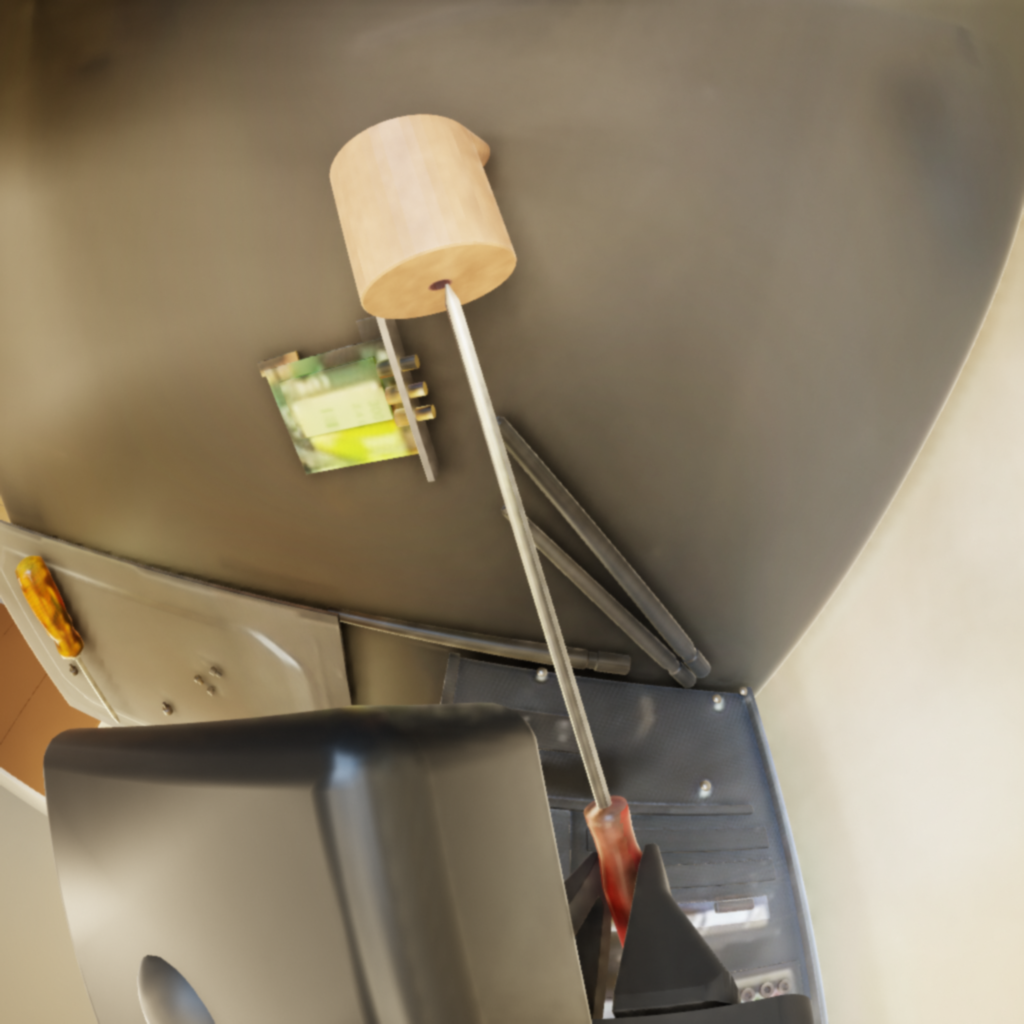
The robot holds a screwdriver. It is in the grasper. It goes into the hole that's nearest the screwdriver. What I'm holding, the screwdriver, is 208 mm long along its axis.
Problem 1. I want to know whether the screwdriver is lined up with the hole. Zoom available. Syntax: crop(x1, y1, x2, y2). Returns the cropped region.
crop(390, 240, 500, 350)
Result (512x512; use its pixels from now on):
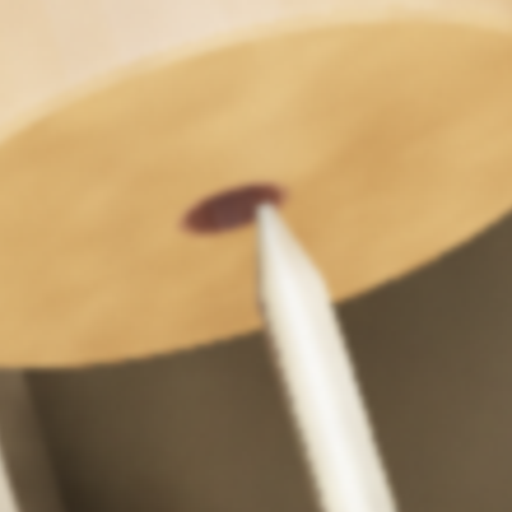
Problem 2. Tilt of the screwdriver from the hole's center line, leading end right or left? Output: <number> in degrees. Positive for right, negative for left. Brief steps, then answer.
Leading end at (264, 208)
10 mm back along its center line: (308, 353)
If it were straight, that would be at (312, 359)
The difference has a component of 2.0 px left
At about 17.66 px/mm, that's 2.0 / 17.66 = 0.1 mm
Its tail end leans asin(0.1 / 10) = 1° that way, so its leading end points right
So: 1
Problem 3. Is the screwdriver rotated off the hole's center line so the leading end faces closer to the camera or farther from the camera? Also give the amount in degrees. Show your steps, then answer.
Leading end at (264, 208)
10 mm back along its center line: (308, 353)
If it were straight, that would be at (312, 359)
The difference has a component of 5.8 px closer to the camera
At about 5.6 px/mm, that's 5.8 / 5.6 = 1.0 mm
Its tail end leans asin(1.0 / 10) = 6° that way, so its leading end points farther from the camera
So: farther, 6°
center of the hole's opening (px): (233, 209)
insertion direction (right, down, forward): [-0.30, -0.95, -0.05]
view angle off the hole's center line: 67°
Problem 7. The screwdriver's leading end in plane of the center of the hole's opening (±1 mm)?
yes
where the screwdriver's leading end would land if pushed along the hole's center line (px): (262, 200)
